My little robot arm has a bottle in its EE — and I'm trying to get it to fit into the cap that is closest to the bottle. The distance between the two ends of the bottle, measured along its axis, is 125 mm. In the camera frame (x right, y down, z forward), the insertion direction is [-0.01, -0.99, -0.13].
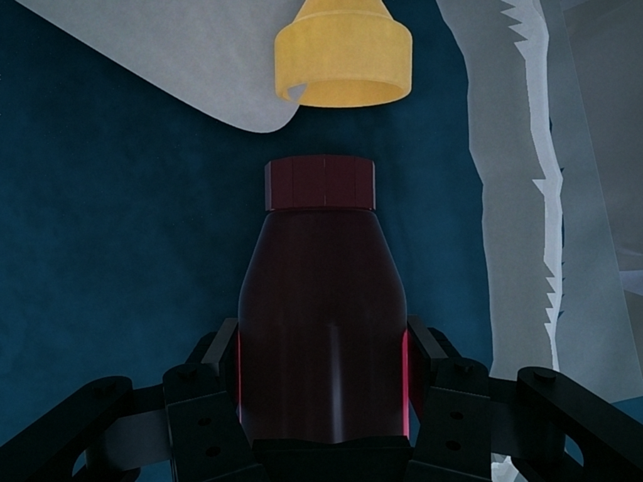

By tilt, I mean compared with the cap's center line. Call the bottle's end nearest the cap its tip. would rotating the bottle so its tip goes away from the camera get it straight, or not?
no
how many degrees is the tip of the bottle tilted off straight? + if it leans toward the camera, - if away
-7°
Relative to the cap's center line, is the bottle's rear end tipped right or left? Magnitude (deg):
1 deg right
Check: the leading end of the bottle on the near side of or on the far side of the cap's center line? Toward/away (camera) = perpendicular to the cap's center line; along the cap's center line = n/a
far side
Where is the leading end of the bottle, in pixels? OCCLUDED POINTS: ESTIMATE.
(320, 165)
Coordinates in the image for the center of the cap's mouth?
(342, 95)
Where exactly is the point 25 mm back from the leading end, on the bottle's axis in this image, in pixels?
(321, 239)
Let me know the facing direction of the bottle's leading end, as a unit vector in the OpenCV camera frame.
[-0.02, -1.00, 0.00]
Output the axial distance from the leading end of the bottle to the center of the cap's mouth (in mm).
22
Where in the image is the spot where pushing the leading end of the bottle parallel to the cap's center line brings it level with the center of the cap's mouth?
(319, 98)
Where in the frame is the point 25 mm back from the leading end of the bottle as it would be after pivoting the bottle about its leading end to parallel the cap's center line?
(320, 239)
